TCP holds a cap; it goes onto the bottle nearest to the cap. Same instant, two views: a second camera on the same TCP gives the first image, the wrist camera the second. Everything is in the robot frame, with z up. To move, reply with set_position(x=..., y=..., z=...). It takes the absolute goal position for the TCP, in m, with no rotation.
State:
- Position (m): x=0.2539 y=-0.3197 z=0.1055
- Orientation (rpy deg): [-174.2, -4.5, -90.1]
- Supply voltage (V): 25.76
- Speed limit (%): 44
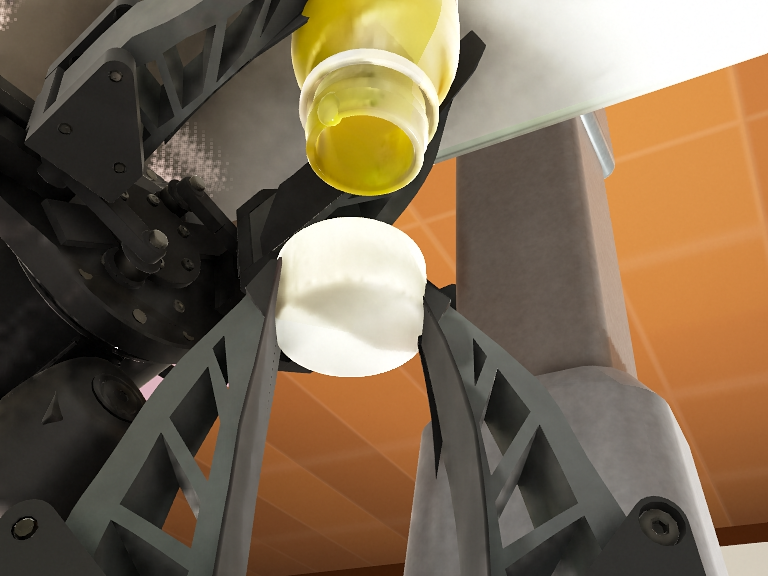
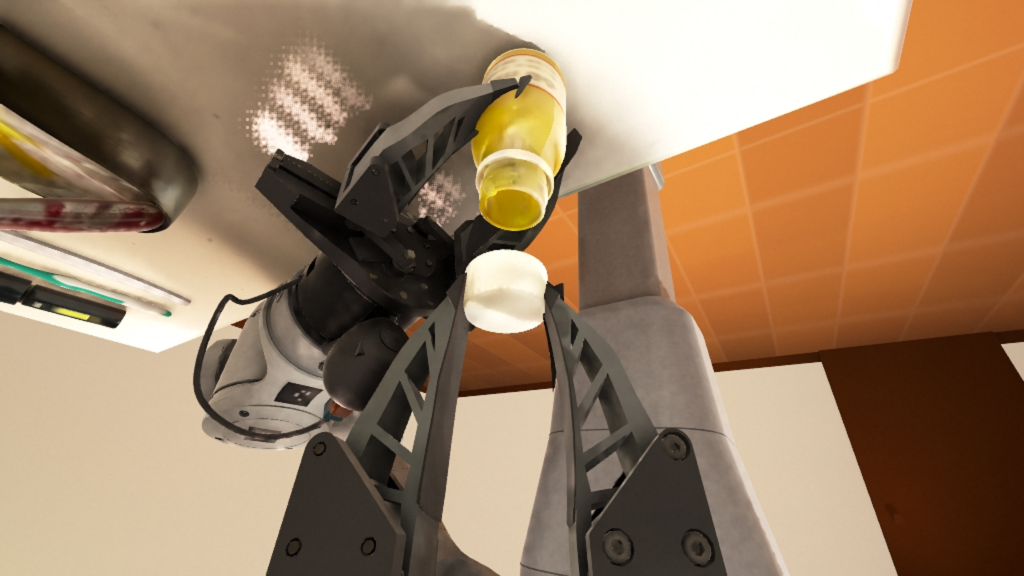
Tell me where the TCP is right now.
x=0.2539 y=-0.3197 z=0.1055

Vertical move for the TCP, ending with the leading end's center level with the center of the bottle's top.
set_position(x=0.2539, y=-0.3197, z=0.0818)

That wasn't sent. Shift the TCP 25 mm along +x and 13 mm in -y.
set_position(x=0.2789, y=-0.3327, z=0.1055)

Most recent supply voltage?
25.76 V
